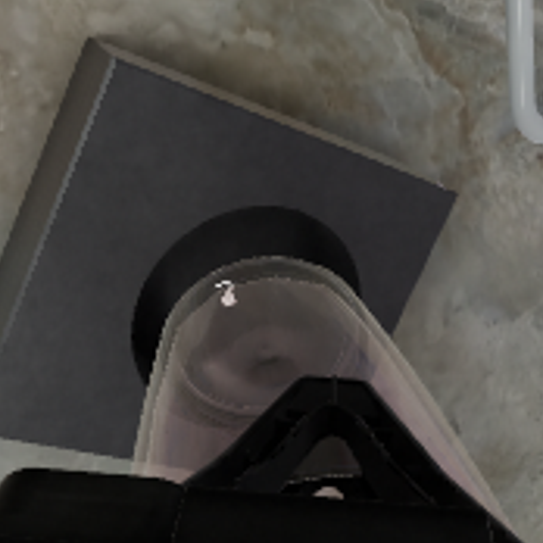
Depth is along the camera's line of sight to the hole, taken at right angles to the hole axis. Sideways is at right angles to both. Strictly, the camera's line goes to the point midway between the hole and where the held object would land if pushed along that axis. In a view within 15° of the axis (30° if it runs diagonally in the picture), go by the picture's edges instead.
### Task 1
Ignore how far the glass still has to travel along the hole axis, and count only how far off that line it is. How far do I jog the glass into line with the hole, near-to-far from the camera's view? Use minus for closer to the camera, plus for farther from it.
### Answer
-3.7 mm
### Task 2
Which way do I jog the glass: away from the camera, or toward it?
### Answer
toward
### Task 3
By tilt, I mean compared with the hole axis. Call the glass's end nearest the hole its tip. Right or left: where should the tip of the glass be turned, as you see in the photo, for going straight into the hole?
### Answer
left
